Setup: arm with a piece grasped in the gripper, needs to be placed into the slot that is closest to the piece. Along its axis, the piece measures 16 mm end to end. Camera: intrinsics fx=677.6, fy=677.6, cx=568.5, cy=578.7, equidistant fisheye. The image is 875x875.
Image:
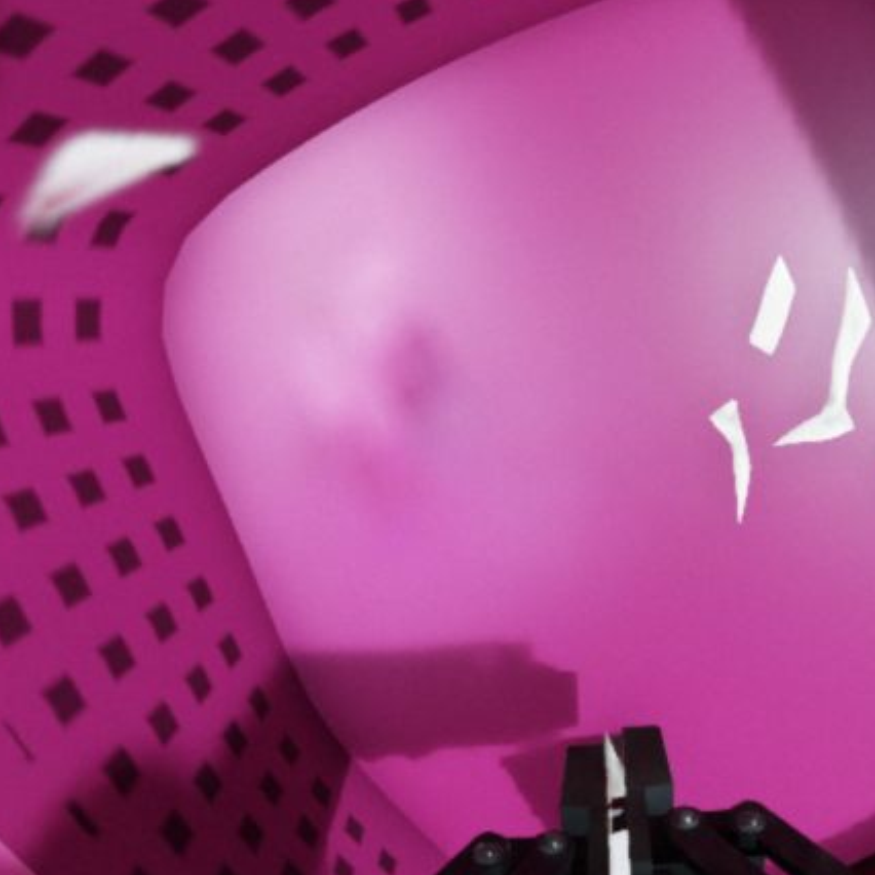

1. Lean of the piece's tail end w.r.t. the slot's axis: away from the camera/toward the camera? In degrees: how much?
Away, 1 degree

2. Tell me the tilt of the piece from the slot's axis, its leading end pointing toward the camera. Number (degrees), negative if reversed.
1

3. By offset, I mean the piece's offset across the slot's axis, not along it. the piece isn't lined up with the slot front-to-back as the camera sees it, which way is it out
forward, toward the camera

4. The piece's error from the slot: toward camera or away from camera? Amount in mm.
Toward camera, 2.2 mm.

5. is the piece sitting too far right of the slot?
yes

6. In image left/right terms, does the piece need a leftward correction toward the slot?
Yes

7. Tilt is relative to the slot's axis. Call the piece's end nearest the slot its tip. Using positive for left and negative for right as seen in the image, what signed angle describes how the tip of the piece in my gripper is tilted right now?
15°

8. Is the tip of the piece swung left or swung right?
It's swung left.

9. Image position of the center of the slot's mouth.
(611, 813)

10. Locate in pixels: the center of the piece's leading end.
(617, 797)

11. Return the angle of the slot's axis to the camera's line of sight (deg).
48 degrees

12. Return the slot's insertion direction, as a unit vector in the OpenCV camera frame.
[0.40, 0.83, 0.38]

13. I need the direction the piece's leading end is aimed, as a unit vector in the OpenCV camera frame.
[0.17, 0.93, 0.32]

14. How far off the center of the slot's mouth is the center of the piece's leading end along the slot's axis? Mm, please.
5.1 mm

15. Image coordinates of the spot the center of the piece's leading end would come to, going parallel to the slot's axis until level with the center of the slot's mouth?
(626, 813)
